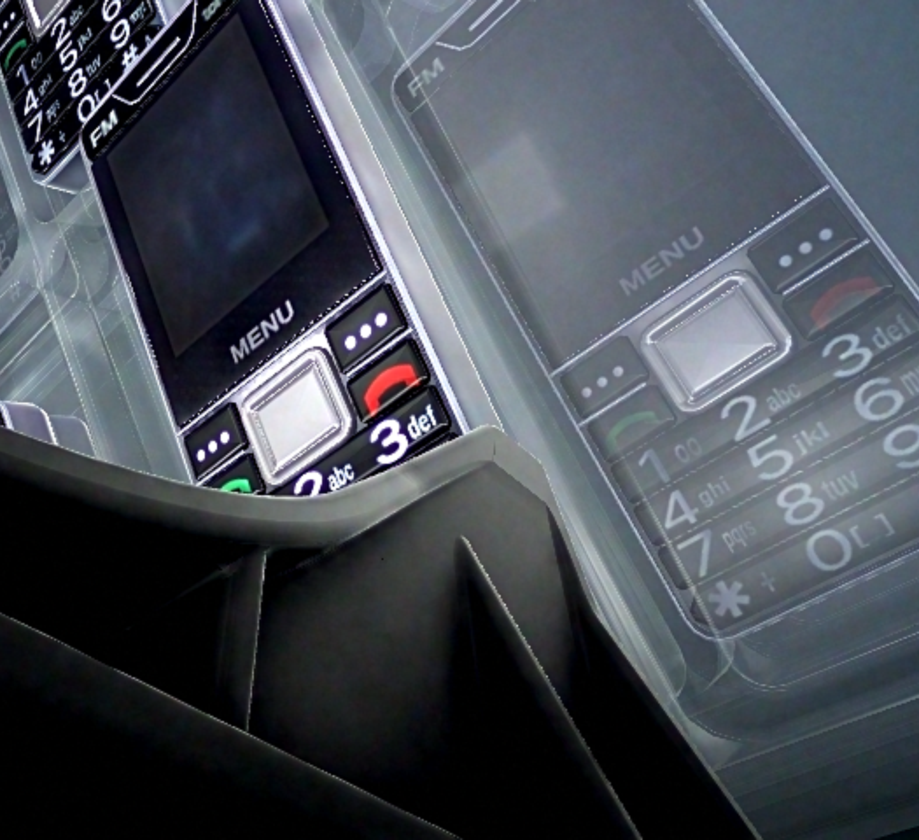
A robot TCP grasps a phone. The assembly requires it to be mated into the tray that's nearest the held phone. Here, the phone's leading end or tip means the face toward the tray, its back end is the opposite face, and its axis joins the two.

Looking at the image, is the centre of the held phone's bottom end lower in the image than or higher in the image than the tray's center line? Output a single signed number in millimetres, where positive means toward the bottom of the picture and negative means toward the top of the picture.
-21.7

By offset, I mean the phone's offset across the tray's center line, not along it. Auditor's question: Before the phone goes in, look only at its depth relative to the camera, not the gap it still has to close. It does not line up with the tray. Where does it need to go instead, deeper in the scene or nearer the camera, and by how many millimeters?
Deeper in the scene, 6.2 mm

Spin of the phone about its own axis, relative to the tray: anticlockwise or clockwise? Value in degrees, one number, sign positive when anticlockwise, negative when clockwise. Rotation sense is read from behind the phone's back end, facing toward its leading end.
-1

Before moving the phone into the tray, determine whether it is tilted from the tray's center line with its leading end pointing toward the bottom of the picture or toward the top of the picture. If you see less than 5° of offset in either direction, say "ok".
ok

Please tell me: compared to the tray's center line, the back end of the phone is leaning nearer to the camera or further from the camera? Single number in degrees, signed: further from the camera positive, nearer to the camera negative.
2

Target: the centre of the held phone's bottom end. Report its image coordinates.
[312, 323]

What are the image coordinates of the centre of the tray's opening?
[278, 445]

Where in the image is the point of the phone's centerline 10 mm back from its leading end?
[272, 315]

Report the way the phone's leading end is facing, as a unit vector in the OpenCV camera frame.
[0.65, 0.05, 0.76]

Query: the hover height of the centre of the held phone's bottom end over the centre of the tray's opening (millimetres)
1.8 mm

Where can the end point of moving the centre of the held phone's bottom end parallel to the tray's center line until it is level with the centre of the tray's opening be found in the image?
[319, 324]

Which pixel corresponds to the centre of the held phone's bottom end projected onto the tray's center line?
[271, 445]

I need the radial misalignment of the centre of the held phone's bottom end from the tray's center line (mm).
22.6 mm
